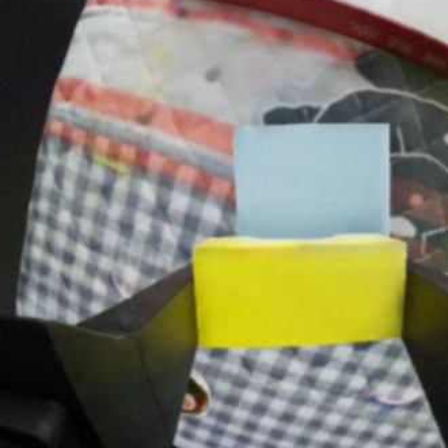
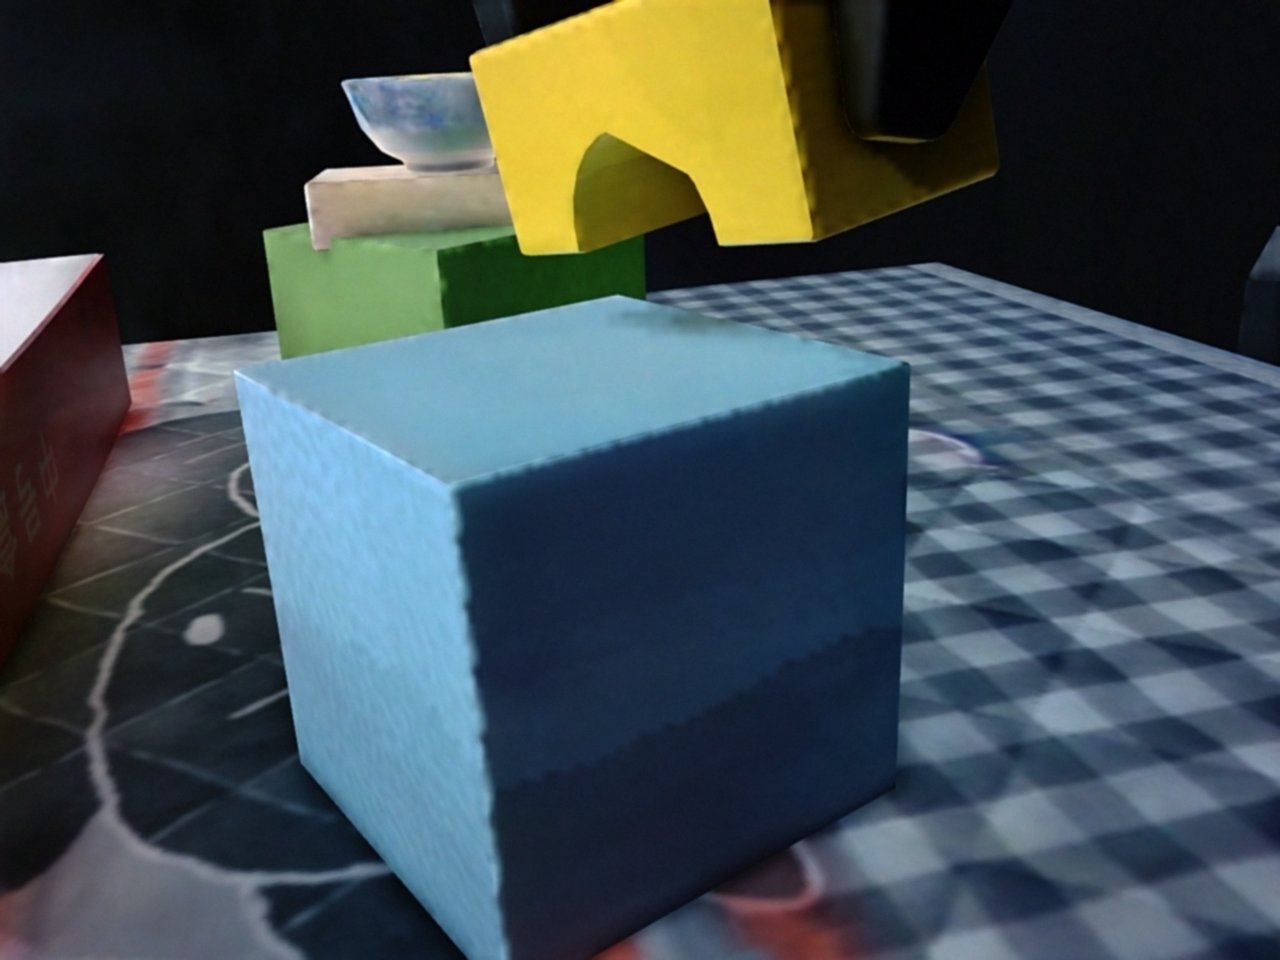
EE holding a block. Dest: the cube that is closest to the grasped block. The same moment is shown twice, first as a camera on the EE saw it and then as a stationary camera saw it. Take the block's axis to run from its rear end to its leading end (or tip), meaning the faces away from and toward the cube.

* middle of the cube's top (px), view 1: (313, 204)
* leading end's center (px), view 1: (294, 276)
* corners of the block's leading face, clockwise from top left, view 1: (207, 237), (377, 233), (374, 311), (212, 317)
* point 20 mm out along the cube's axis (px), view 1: (314, 214)
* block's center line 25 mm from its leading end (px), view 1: (302, 296)
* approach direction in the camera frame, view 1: [0.11, -0.22, 0.97]
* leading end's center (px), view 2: (734, 220)
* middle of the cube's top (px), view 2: (557, 363)
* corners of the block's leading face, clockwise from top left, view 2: (519, 257), (682, 204), (1006, 173), (814, 244)
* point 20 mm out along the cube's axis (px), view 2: (545, 195)
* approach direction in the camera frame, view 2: [0.05, 0.94, 0.35]
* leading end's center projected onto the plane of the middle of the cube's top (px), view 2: (736, 339)
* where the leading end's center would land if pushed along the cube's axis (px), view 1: (296, 263)

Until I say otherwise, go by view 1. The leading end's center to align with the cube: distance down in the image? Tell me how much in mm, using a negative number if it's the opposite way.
-23.1

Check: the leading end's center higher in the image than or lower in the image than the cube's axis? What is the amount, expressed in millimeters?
lower, 23.1 mm

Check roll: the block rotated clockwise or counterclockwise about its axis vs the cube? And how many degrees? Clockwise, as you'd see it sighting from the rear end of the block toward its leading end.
clockwise, 1°

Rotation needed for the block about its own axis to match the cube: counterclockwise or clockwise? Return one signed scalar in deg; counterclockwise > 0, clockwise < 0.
1

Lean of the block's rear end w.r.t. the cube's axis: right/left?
right

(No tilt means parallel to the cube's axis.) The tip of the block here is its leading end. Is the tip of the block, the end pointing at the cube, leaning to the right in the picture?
No

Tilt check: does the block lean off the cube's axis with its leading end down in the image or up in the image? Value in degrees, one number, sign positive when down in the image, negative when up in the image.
8

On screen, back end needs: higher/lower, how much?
Lower, 8°

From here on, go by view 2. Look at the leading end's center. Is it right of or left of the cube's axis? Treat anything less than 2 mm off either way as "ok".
right

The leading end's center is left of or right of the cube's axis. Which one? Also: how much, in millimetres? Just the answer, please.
right, 22.5 mm

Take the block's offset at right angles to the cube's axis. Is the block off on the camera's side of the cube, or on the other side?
the other side

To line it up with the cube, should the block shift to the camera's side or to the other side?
the camera's side
